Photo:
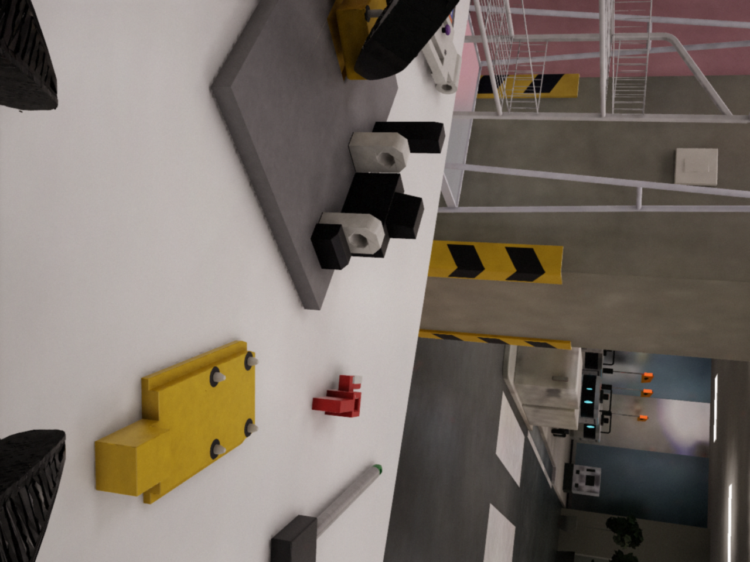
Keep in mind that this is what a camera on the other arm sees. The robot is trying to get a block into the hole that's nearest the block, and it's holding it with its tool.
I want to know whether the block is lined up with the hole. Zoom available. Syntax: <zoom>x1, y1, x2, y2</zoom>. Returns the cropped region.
<zoom>280, 0, 430, 150</zoom>
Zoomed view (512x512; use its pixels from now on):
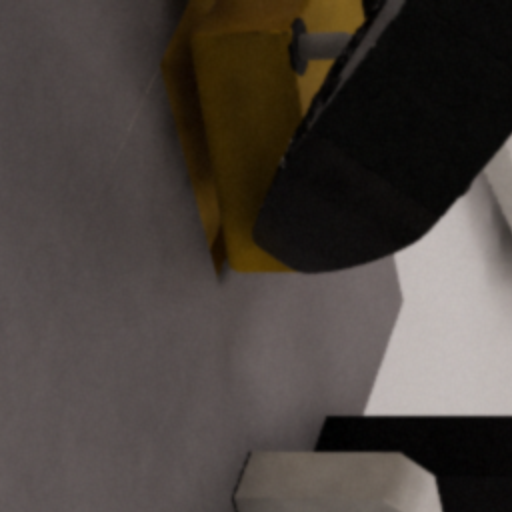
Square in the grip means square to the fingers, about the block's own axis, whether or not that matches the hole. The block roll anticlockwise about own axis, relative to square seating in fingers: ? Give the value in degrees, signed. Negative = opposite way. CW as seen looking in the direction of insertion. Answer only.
-9
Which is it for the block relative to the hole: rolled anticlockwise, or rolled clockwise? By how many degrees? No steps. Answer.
11° clockwise
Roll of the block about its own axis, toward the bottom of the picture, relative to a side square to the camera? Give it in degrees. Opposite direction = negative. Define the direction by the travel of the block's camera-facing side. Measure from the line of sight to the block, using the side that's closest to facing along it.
23
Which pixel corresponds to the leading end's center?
(243, 105)
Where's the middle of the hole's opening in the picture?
(225, 104)
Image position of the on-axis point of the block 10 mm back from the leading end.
(294, 103)
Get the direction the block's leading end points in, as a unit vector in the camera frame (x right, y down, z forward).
[-0.95, -0.06, 0.29]
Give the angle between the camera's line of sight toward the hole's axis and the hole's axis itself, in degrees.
70
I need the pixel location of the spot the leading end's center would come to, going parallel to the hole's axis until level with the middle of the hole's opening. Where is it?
(226, 105)
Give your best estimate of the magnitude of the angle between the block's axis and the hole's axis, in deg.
1
